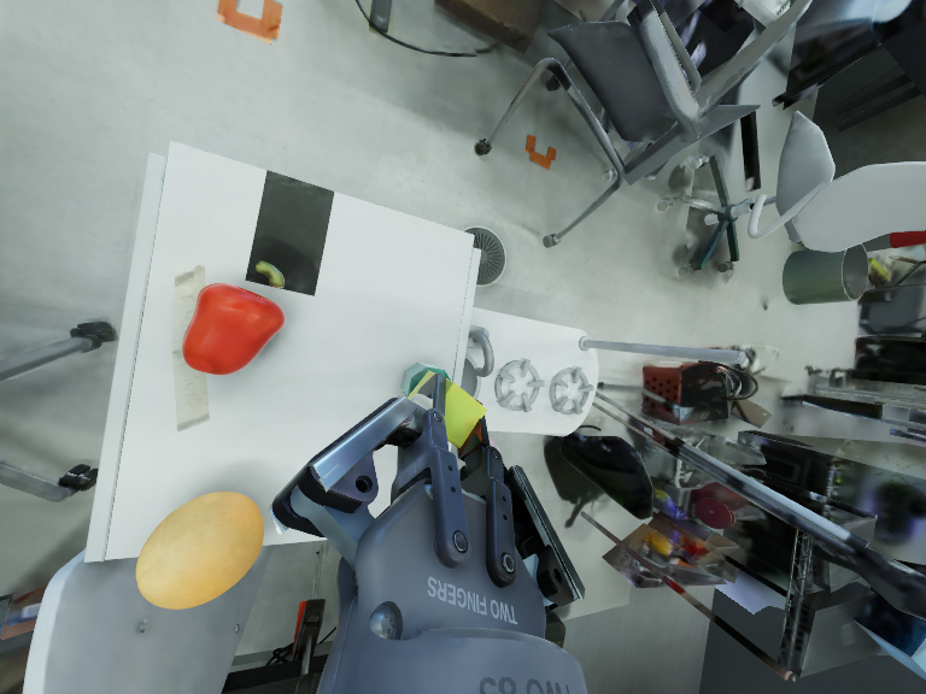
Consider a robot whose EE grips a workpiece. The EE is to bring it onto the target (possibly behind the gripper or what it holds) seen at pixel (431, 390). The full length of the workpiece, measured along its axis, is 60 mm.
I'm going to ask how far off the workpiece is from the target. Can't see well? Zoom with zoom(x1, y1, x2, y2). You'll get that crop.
zoom(370, 340, 500, 470)
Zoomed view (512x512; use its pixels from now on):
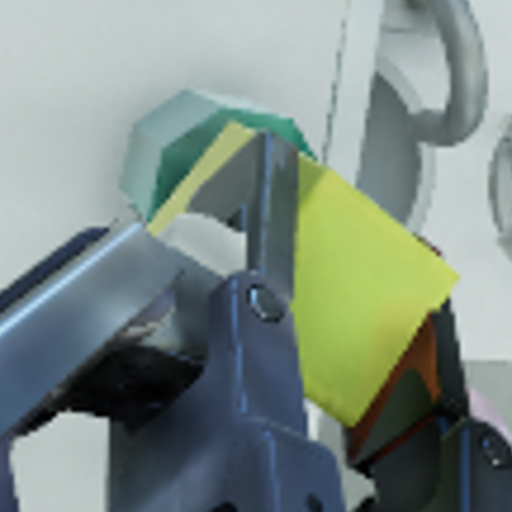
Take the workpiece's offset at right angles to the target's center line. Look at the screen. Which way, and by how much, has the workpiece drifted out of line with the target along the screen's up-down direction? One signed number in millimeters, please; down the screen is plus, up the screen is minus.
+3 mm
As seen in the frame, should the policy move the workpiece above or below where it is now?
Above
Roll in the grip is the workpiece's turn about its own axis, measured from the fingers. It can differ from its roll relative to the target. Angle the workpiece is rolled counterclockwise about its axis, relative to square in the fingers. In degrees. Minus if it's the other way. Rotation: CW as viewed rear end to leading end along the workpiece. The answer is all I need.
-5
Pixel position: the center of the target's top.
(241, 198)
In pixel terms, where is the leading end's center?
(240, 221)
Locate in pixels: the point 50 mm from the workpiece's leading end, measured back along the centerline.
(320, 284)
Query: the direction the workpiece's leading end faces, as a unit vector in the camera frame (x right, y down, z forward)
[-0.36, -0.05, 0.93]
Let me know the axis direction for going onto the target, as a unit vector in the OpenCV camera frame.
[-0.36, -0.05, 0.93]
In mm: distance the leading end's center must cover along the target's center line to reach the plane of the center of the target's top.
Unclear from this far: probably 0 to 12 mm. A closer look would help.
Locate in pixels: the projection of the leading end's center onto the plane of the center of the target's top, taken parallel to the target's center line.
(228, 211)
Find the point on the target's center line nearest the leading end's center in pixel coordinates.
(252, 207)
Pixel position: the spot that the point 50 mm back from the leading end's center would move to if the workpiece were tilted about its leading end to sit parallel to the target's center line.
(319, 285)
